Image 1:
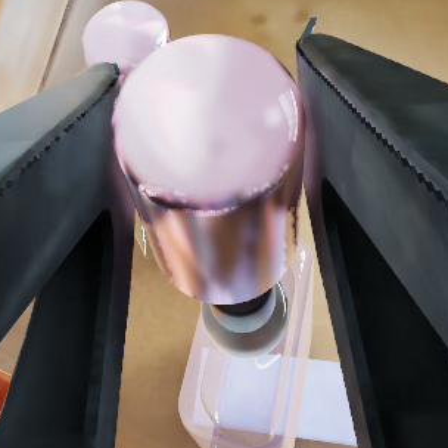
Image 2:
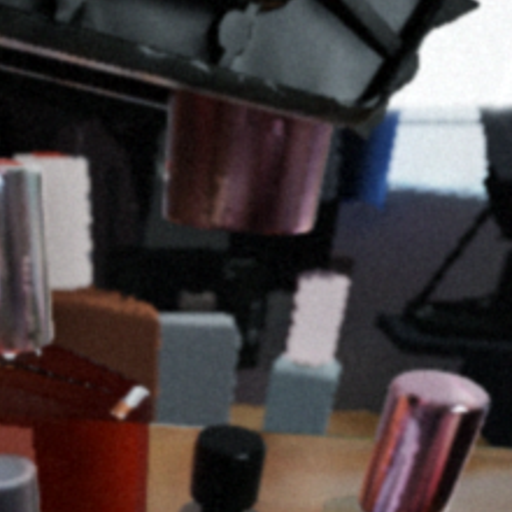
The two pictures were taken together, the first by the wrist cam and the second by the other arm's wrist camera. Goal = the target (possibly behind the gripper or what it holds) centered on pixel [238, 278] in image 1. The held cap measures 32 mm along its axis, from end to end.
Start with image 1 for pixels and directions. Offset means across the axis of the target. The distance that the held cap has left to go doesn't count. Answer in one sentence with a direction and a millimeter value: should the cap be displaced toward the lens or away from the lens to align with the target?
It should be displaced 3.0 mm away from the lens.
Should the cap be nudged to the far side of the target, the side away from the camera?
Yes
